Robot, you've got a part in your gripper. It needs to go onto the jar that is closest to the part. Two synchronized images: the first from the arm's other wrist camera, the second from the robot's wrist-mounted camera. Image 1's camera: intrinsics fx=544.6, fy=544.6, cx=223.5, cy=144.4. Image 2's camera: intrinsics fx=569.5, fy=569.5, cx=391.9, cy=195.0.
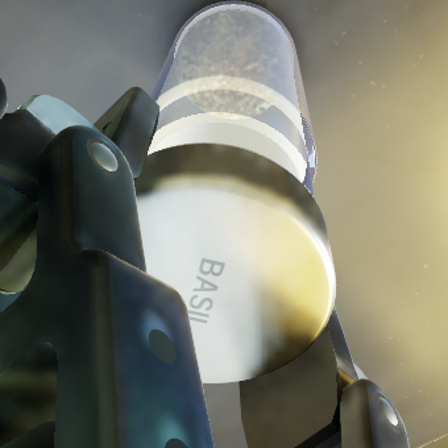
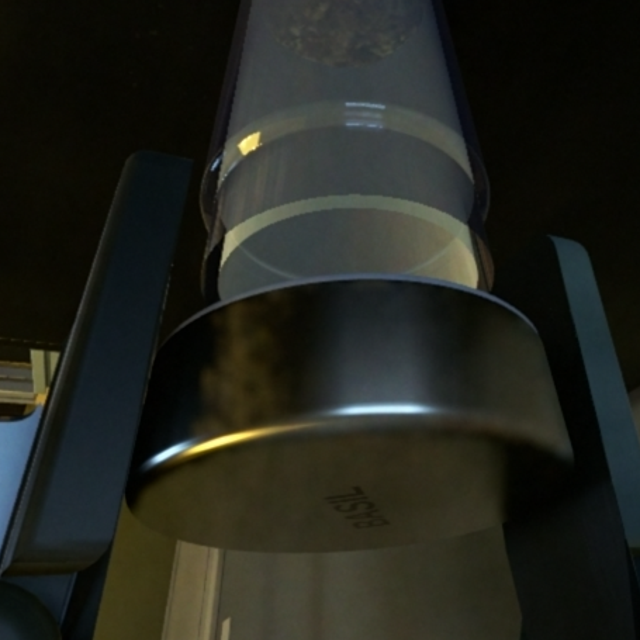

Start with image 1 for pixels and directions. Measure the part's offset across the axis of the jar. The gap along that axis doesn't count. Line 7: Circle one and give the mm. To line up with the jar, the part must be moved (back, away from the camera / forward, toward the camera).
Forward, toward the camera, 2 mm
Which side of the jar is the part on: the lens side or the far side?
the far side
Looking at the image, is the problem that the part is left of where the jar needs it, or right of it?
It's left of it.
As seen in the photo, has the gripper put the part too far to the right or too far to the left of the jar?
It has put it too far to the left.
